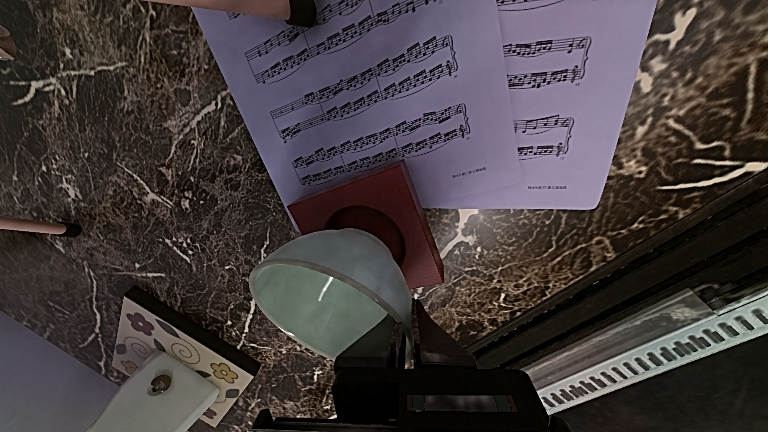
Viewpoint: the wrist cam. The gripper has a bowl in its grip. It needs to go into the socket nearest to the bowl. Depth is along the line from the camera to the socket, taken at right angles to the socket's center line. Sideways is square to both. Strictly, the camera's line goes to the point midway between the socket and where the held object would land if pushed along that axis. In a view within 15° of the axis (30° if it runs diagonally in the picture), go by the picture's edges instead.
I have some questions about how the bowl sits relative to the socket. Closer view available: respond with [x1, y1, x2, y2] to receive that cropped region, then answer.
[290, 160, 470, 340]
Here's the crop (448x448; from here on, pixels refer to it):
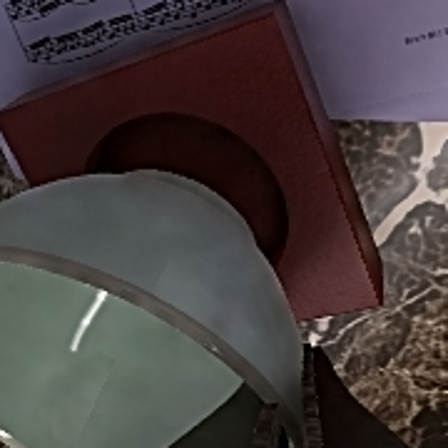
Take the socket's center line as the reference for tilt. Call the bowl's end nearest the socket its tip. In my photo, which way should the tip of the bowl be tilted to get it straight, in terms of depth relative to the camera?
Away from the camera
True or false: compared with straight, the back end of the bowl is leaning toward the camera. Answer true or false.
false
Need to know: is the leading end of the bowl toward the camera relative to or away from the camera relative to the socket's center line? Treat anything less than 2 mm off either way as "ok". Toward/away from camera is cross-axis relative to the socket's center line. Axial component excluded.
ok
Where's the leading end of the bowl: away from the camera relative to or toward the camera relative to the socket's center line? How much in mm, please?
Away, 0.9 mm
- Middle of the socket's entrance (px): [181, 215]
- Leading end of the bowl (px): [176, 233]
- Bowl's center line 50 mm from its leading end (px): [110, 366]
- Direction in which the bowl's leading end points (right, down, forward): [0.30, -0.62, 0.72]
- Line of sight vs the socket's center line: 34 deg
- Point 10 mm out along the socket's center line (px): [173, 230]
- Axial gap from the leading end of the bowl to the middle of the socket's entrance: 9.4 mm
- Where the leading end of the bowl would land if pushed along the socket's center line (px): [184, 219]
